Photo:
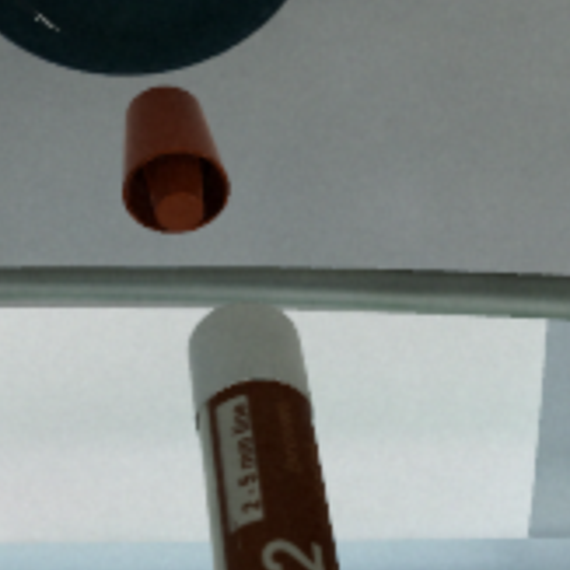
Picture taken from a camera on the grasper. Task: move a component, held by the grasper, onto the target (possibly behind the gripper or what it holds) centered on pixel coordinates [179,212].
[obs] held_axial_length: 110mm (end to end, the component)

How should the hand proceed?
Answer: Shift the component 6.5 mm left and 3.8 mm closer to the camera. Then guide it straight on.
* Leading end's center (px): (242, 340)
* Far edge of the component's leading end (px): (248, 378)
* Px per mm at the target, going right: 5.9
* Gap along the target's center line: 28.5 mm
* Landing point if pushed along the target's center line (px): (220, 223)
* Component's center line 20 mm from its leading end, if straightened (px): (260, 437)
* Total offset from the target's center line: 7.5 mm
